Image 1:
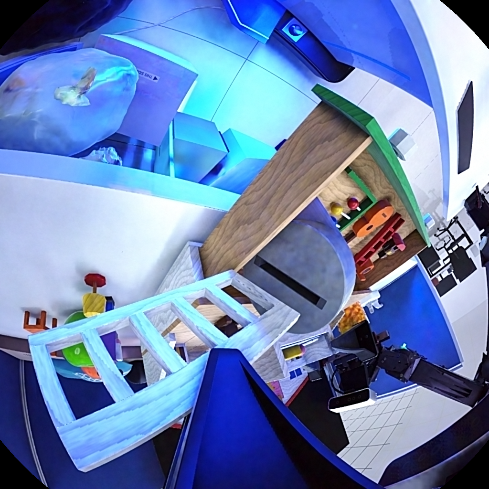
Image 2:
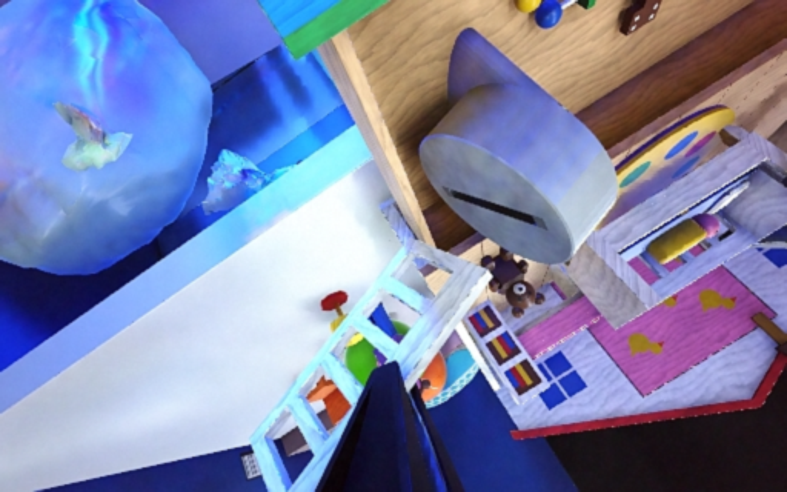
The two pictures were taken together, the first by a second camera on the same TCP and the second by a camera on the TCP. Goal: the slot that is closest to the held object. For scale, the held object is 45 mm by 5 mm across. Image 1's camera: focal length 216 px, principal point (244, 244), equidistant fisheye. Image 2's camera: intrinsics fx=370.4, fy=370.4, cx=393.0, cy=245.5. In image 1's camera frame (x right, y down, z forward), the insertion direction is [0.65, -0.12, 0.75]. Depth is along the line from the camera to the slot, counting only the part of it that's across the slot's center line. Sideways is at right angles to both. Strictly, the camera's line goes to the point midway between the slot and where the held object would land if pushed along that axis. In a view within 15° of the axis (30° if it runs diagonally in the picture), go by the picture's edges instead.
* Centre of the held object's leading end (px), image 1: (262, 293)
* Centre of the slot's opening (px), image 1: (287, 280)
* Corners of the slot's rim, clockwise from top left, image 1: (261, 258), (320, 297), (315, 305), (258, 266)
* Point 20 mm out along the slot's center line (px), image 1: (269, 290)
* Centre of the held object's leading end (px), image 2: (447, 254)
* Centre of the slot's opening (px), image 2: (487, 205)
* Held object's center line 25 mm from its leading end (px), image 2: (408, 304)
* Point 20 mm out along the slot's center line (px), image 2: (456, 242)
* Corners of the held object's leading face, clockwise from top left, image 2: (409, 236), (487, 268), (493, 276), (415, 243)
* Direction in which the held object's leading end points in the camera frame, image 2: [0.62, -0.77, 0.18]
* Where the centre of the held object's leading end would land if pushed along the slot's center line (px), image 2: (488, 205)
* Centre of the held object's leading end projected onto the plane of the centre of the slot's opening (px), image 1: (287, 281)

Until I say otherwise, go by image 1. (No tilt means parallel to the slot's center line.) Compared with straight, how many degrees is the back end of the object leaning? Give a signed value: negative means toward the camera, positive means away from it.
-2°

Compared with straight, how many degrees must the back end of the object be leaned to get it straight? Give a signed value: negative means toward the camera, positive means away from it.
+2°

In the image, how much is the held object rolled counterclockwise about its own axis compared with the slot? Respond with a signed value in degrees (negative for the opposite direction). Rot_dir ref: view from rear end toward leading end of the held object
+1

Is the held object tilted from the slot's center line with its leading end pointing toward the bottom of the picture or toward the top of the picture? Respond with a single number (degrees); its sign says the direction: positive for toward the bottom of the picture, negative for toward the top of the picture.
-3

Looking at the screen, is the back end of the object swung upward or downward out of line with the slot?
downward
